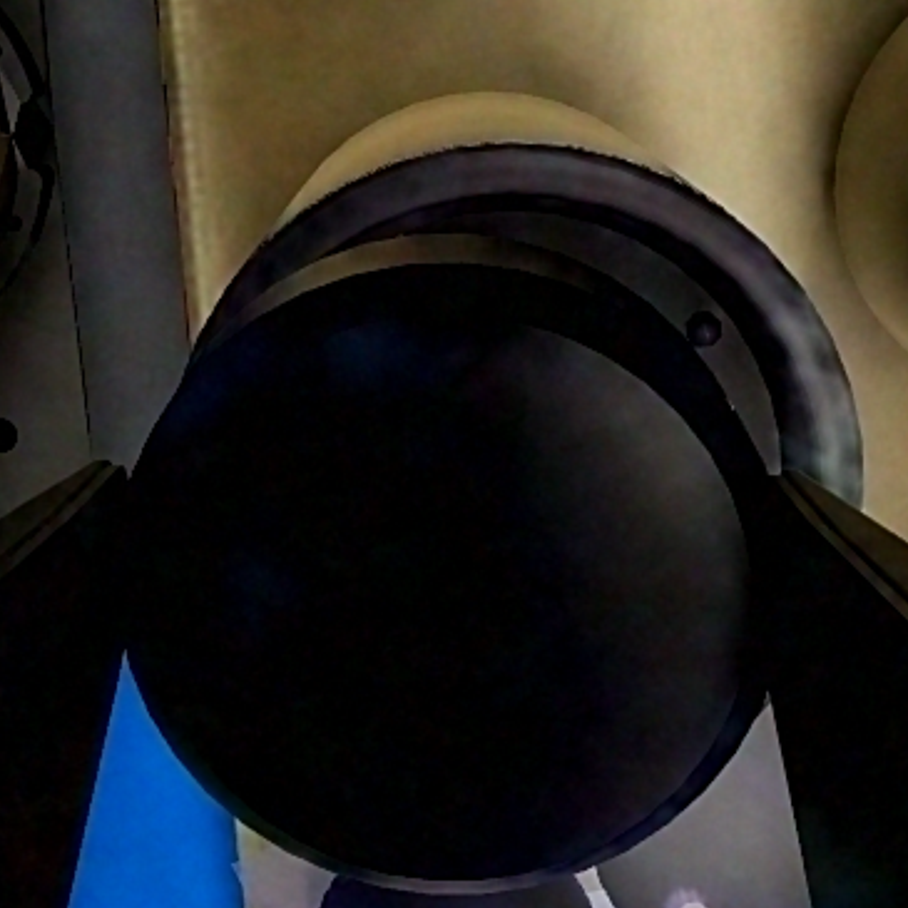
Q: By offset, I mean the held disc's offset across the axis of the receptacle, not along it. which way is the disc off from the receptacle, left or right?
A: left
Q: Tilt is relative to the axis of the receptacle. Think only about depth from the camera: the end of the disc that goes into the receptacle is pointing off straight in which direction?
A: Toward the camera
